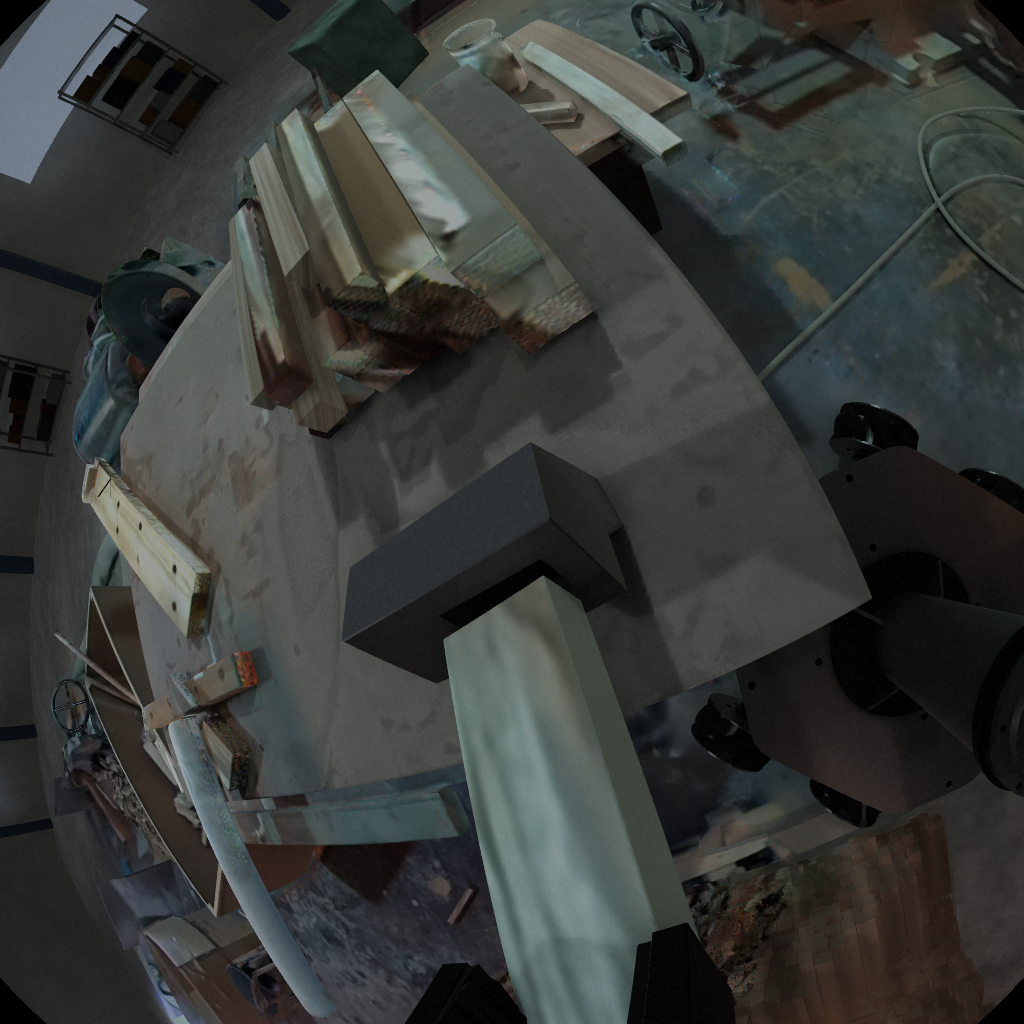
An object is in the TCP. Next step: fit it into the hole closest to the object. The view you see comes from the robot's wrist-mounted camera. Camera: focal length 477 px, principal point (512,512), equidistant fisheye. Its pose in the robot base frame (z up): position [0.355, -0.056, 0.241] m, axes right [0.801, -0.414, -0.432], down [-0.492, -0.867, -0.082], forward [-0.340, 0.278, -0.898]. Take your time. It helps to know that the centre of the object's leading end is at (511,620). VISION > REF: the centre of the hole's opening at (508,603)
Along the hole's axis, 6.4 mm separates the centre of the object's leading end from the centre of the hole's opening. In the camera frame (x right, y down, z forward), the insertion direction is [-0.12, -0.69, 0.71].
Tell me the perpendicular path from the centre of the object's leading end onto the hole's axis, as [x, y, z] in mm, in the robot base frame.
[-0.4, 0.0, 0.1]

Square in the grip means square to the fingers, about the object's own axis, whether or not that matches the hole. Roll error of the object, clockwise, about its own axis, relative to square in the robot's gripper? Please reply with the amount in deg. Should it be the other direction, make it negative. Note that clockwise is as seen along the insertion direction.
-7

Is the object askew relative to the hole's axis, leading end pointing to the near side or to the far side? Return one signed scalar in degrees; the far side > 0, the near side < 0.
0

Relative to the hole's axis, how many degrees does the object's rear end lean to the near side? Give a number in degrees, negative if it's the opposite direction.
0

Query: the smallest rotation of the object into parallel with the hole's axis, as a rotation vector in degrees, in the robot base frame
[-3, -2, -4]

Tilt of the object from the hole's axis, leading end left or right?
Left

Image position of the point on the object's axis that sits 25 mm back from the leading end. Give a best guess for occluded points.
(531,695)

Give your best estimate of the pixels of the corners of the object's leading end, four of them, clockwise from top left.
(442,639), (543,574), (581,600), (485,657)

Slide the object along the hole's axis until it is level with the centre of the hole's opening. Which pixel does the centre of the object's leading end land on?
(509,603)
